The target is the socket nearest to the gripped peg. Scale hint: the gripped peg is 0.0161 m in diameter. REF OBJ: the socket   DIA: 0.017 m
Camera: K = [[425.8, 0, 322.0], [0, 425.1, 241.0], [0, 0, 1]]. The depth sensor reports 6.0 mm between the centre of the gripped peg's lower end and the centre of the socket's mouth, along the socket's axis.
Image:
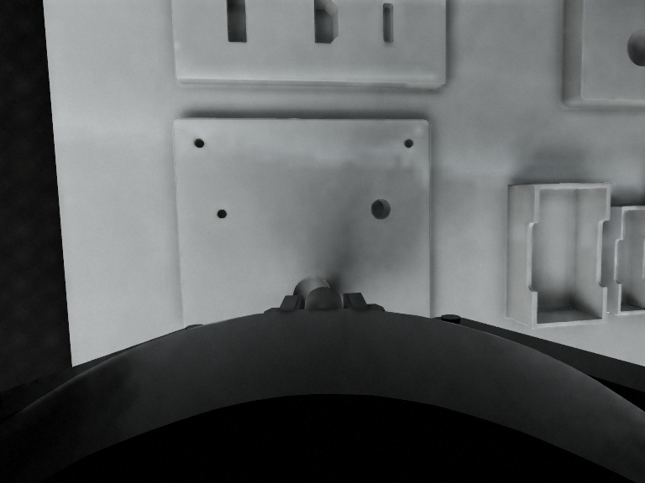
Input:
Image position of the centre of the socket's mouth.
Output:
(312, 296)
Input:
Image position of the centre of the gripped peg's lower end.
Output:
(323, 304)
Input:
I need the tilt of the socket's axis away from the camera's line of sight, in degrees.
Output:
15
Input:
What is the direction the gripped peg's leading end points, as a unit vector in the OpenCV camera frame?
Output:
[0.00, -0.16, 0.99]
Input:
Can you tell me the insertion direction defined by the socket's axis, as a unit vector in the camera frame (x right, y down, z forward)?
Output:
[-0.16, -0.08, 0.98]
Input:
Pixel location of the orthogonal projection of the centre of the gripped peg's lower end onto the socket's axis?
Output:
(314, 298)
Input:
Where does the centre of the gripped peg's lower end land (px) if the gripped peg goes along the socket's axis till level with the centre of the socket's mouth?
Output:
(321, 301)
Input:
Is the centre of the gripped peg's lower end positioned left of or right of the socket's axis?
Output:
Right
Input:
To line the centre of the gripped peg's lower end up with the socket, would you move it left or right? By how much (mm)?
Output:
3.9 mm left
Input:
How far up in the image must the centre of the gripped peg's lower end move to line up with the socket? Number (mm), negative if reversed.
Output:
2.6
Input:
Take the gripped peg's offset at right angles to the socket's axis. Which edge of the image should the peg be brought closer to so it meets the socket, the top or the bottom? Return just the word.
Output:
top
